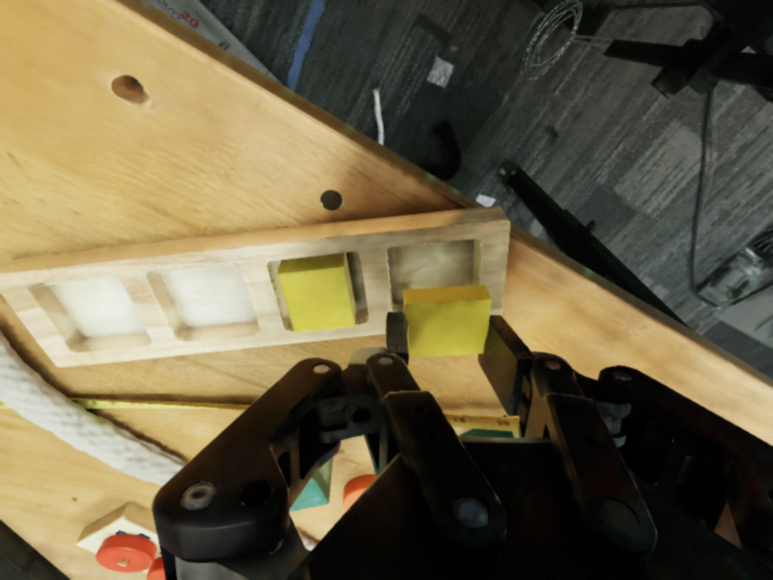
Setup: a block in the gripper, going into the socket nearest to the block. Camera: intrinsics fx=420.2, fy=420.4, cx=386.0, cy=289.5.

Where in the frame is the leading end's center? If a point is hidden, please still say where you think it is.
x=443, y=314
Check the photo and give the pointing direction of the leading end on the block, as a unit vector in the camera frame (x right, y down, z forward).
[-0.02, -0.53, 0.85]
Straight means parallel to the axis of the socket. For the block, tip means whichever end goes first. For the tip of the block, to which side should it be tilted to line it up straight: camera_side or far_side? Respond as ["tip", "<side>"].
["tip", "camera_side"]
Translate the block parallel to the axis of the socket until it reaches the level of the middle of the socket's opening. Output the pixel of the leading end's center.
x=435, y=285
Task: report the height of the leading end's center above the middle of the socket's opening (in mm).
20.6 mm
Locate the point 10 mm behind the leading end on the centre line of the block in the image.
x=446, y=329
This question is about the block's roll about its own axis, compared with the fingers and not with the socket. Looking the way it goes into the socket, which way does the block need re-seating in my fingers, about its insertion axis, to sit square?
Clockwise
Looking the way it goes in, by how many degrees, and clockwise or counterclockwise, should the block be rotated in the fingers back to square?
It should be rotated 6.6° clockwise back to square.
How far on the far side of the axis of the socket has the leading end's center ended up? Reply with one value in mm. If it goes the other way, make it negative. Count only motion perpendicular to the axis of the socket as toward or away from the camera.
+2.4
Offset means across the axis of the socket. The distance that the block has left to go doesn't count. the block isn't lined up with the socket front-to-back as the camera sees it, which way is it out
back, away from the camera
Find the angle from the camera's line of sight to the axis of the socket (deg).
34.1 degrees
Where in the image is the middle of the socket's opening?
x=434, y=281
